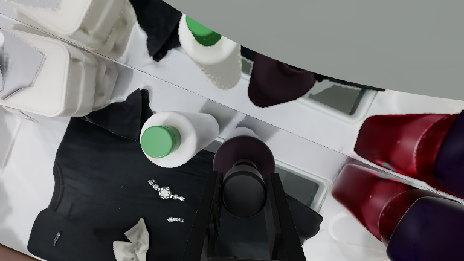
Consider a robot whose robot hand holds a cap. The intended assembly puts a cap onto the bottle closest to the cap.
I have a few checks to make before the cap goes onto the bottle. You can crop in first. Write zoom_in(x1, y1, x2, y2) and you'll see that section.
zoom_in(190, 140, 290, 240)
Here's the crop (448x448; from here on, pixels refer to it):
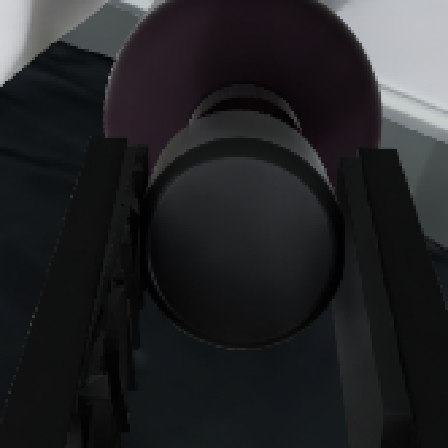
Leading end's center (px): (238,200)
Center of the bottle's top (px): (245,158)
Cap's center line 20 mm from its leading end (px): (240,241)
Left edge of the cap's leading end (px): (148,203)
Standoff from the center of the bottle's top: 18.9 mm
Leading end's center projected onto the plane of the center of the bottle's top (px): (237,165)
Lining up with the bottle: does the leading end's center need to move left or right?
Right
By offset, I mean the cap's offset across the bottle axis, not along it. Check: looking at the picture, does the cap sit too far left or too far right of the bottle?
Too far left
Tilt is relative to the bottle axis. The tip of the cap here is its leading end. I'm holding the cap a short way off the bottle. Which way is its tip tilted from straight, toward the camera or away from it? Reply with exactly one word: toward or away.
away
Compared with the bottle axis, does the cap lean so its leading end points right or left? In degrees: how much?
0°
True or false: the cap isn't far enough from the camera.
False
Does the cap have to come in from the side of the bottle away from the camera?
Yes
